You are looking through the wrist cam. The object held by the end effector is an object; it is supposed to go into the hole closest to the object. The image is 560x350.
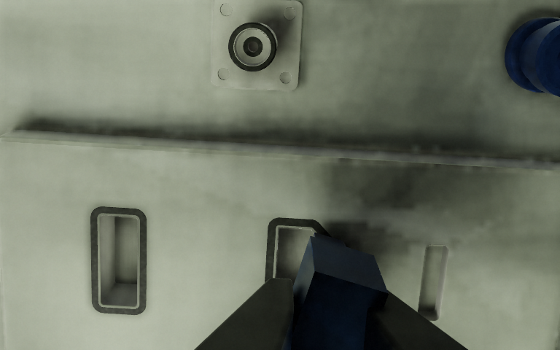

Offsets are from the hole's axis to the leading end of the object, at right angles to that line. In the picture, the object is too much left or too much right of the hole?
Too much right
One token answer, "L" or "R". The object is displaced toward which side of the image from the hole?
R
